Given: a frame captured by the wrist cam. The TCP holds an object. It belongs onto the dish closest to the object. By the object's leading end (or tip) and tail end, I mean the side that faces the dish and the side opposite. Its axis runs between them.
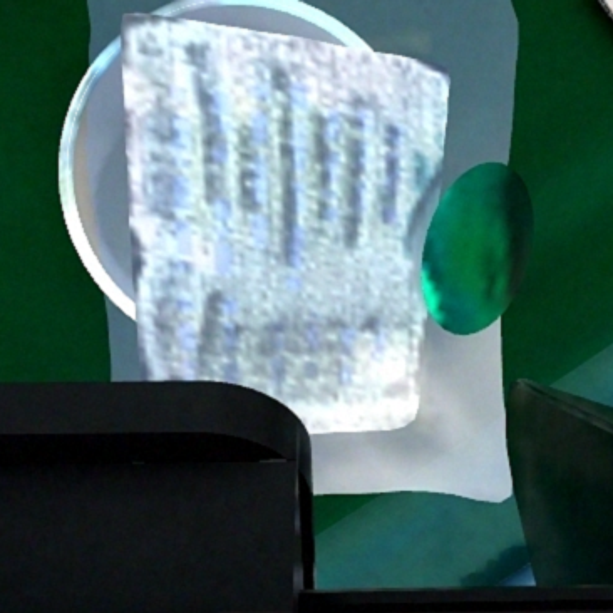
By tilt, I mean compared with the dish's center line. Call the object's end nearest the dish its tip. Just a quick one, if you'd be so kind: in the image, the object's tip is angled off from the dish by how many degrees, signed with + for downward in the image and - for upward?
+8°
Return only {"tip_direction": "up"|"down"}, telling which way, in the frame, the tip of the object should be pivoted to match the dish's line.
{"tip_direction": "up"}
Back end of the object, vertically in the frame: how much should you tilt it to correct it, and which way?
8°, down
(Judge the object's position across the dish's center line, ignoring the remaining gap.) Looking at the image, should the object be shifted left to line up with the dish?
Yes
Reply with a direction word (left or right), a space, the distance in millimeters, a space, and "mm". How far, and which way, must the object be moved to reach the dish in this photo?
left 13.8 mm
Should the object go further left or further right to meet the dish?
left
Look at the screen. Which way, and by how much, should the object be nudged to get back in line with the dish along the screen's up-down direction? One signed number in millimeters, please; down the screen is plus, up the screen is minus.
+1.1 mm
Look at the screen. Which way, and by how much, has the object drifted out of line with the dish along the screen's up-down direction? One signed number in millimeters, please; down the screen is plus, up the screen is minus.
-1.1 mm
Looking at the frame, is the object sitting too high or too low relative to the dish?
Too high
